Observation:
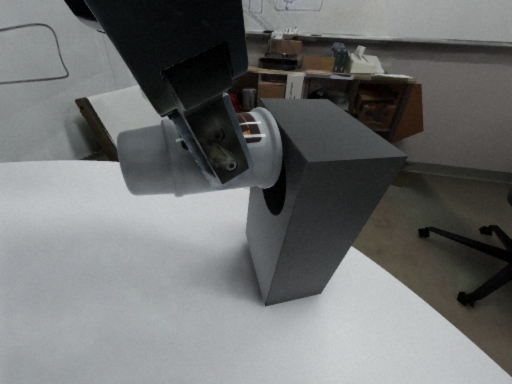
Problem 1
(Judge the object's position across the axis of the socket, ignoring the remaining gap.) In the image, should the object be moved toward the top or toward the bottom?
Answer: Bottom
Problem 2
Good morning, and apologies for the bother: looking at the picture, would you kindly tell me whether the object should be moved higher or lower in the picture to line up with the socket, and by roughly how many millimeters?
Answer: Lower, by 17.0 mm
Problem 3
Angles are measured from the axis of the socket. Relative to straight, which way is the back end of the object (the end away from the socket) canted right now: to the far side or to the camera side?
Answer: Camera side
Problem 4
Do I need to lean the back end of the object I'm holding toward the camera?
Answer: No.
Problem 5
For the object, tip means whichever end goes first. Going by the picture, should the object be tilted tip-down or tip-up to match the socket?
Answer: tip-down
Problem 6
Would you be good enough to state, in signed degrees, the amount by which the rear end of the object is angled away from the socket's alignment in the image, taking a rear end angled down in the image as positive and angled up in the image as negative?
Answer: +5°
